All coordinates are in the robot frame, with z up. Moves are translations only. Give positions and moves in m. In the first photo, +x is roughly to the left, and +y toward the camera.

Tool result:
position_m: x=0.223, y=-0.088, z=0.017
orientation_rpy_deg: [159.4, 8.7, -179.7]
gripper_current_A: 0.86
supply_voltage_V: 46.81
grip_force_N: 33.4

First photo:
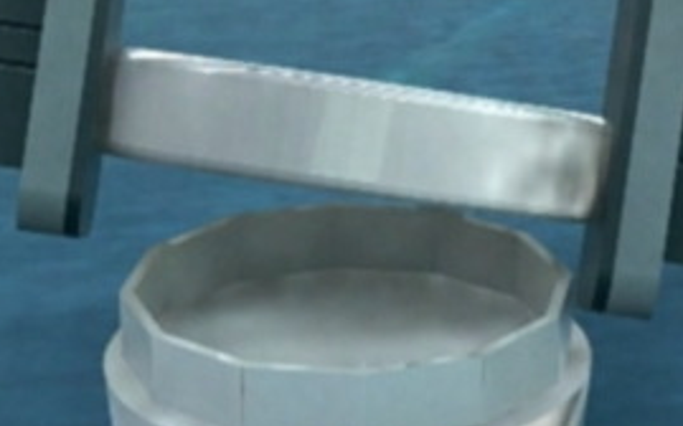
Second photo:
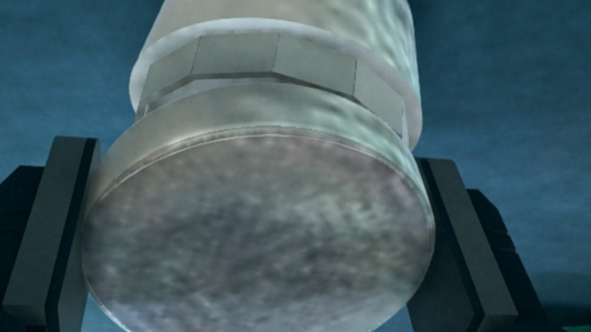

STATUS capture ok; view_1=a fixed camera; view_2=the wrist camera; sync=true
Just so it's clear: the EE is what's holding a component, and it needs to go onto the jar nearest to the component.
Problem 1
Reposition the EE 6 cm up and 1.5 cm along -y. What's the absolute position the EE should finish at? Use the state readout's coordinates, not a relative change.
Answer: x=0.223, y=-0.103, z=0.077
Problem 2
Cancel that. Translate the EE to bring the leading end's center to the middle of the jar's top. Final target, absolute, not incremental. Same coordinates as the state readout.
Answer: x=0.223, y=-0.088, z=0.006
